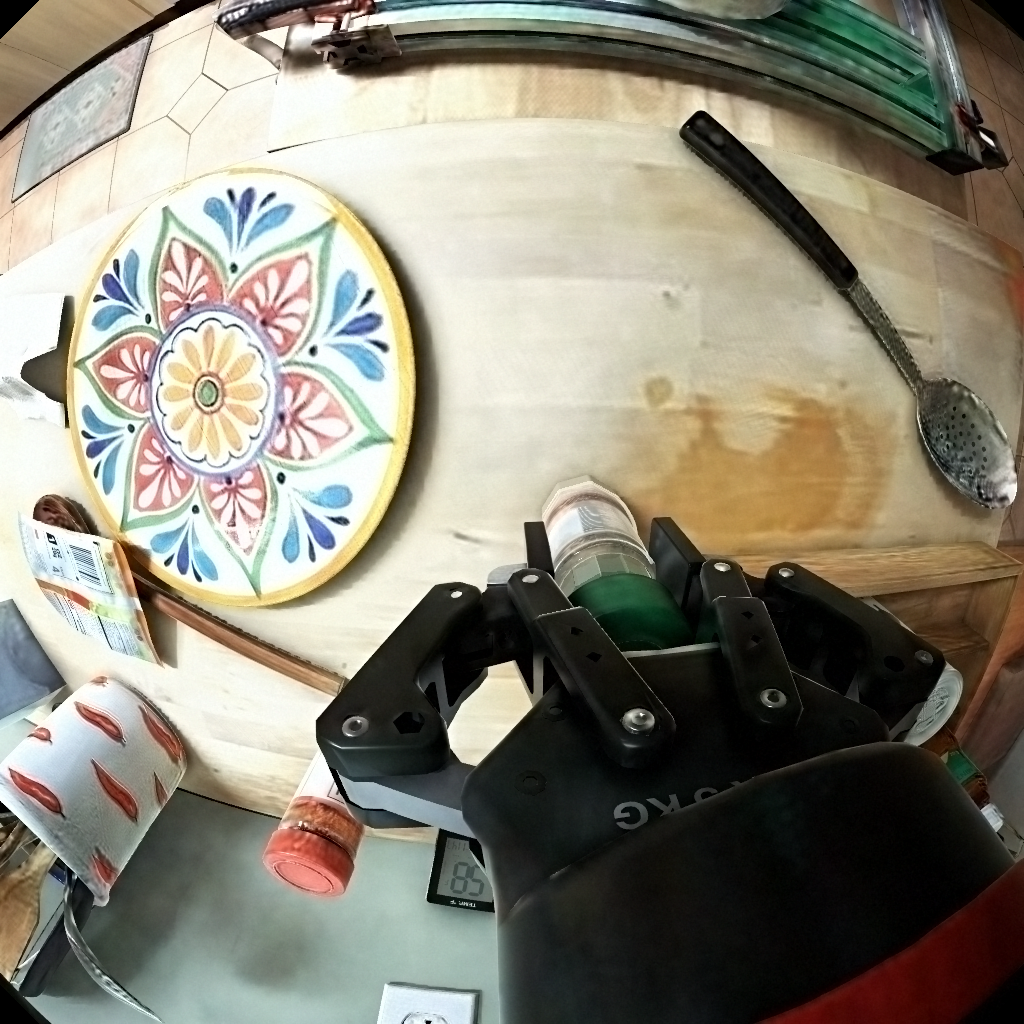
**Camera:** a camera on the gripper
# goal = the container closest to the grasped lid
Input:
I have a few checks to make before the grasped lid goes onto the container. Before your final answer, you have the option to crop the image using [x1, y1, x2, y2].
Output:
[510, 540, 720, 750]
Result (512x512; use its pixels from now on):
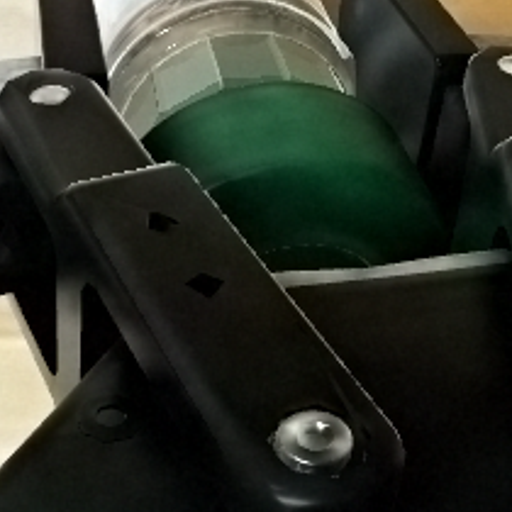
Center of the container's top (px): (252, 191)
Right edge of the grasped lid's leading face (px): (408, 162)
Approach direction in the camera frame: [0.04, -0.30, 0.95]
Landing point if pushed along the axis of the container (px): (248, 178)

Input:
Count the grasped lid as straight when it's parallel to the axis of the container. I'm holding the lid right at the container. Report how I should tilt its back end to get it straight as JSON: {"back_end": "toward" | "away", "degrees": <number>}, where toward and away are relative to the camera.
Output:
{"back_end": "toward", "degrees": 9}

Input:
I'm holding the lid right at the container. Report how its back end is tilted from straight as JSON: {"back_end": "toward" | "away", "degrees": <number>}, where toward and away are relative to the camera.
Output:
{"back_end": "away", "degrees": 9}

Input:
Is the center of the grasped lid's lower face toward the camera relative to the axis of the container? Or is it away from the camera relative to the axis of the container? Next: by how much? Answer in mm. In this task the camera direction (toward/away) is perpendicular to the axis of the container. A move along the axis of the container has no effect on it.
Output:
Toward, 2.2 mm

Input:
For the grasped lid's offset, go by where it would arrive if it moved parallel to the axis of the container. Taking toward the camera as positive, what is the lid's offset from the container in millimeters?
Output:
2.2 mm
